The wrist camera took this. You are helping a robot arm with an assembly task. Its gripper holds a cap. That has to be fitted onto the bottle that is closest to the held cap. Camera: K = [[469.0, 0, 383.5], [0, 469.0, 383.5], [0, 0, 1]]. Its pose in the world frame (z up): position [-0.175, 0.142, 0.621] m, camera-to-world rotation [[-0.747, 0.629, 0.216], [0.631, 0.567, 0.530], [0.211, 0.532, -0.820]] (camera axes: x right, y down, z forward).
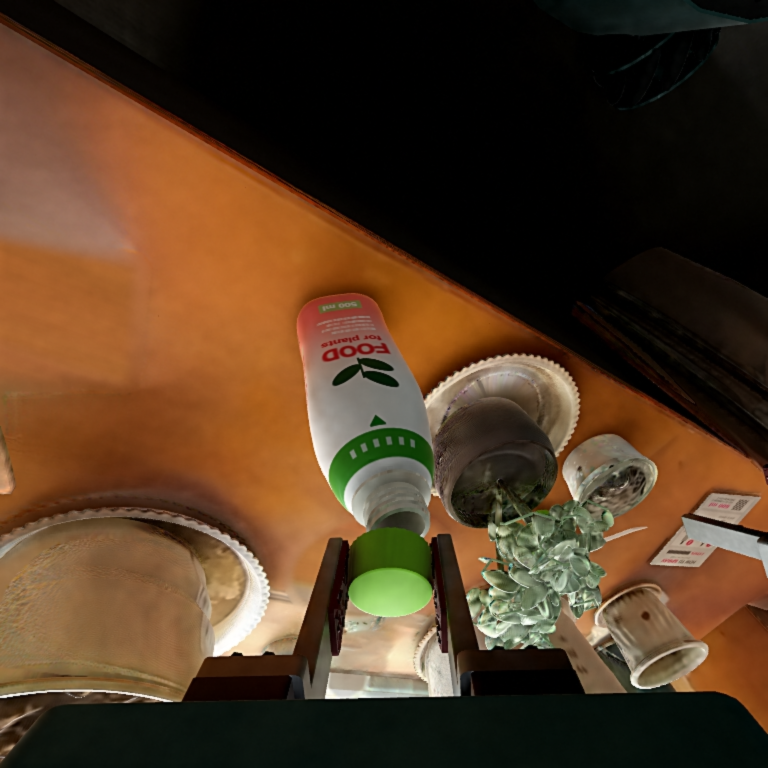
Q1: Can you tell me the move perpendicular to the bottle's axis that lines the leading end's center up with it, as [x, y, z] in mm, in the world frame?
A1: [-6.0, 2.7, 0.0]
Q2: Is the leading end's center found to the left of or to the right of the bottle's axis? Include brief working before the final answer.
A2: Leading end at [389, 554], bottle at [400, 529]
Gap along the axis ≈ 9.2 mm
Pushed straight on, it lands at [384, 535]
Its miss has a component of 16.6 px to the left
Scale that way ≈ 2.52 px/mm
Offset = 16.6 / 2.52 = 6.6 mm
Answer: Left
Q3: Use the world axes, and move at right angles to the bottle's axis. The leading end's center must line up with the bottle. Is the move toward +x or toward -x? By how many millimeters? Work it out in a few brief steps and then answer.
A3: Move to the right ≈ 6.6 mm, along [-0.87, 0.49, 0.00]
Move away from the viewer ≈ -0.5 mm, along [0.49, 0.87, 0.00]
x: 6.6 × -0.87 + -0.5 × 0.49 = -6.0 mm
Answer: -x, 6.0 mm
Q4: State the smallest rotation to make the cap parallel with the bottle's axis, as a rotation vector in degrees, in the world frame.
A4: [-7, -10, 0]
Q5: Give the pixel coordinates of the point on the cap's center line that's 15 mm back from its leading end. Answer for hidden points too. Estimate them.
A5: [390, 590]
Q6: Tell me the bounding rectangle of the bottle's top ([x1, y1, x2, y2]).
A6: [369, 507, 429, 550]
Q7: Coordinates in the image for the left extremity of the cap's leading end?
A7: [349, 559]
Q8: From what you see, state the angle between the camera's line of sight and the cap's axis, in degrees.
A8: 54°
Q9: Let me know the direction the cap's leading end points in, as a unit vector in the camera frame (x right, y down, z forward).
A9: [0.00, -0.55, 0.83]
